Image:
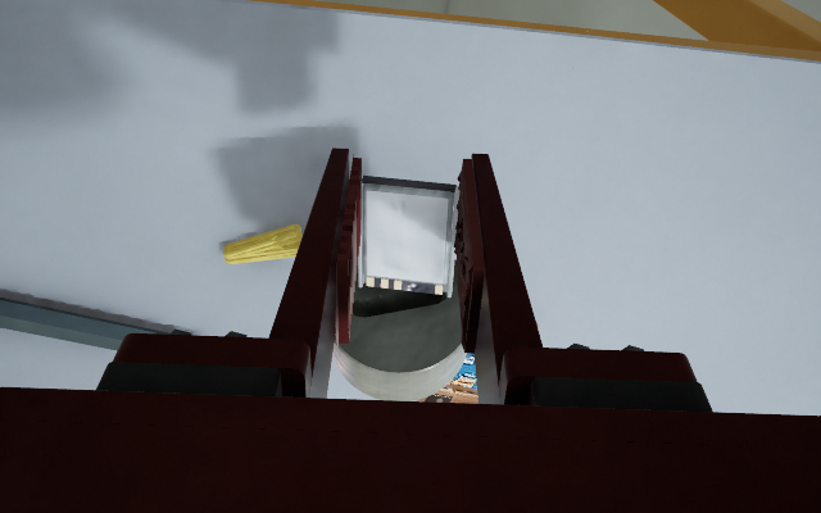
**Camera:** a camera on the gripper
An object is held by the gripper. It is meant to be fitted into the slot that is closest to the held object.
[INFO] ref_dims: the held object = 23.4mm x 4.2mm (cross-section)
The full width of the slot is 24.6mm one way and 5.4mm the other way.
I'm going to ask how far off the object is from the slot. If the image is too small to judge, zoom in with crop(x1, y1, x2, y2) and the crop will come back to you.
crop(260, 150, 500, 390)
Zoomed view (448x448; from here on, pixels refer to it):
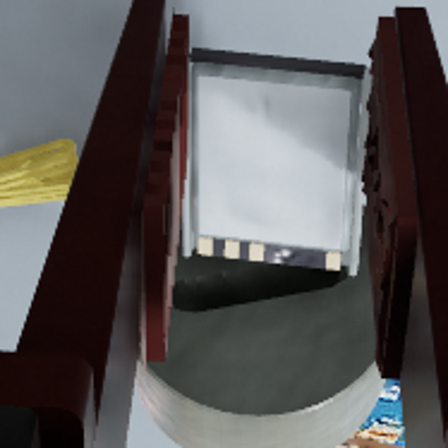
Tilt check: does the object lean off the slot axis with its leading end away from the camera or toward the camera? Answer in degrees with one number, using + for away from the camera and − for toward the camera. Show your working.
If it were straight, the object would be seen about 26° from end-on
It's seen about 52° from end-on
Its tail end leans 52 - 26 = 26° away from the camera, so its leading end points toward the camera
So: -26
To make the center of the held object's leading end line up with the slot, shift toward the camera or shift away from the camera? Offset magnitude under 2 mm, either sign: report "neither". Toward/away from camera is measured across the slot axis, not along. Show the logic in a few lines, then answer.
Leading end at (270, 261), slot at (259, 283)
Gap along the axis ≈ 7.5 mm
Pushed straight in, it lands at (270, 284)
Its miss has a component of 1.9 px toward the camera
Scale that way ≈ 6.52 px/mm
Offset = 1.9 / 6.52 = 0.3 mm
So: neither
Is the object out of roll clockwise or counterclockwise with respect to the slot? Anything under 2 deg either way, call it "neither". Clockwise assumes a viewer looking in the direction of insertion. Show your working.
Across its leading end, its midline runs from (185, 251) to (357, 270)
Matched to the slot, that would run from (184, 270) to (354, 251)
So it's rolled about 21° clockwise
So: clockwise
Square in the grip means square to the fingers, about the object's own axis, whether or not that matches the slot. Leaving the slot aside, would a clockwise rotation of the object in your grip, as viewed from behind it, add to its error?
Yes
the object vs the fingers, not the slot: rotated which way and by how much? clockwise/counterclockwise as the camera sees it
clockwise, 8°
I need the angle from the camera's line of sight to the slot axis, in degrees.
25
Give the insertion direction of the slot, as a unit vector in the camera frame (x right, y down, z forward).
[-0.01, 0.48, 0.88]
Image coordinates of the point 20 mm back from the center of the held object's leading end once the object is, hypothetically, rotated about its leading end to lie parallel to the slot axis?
(271, 189)
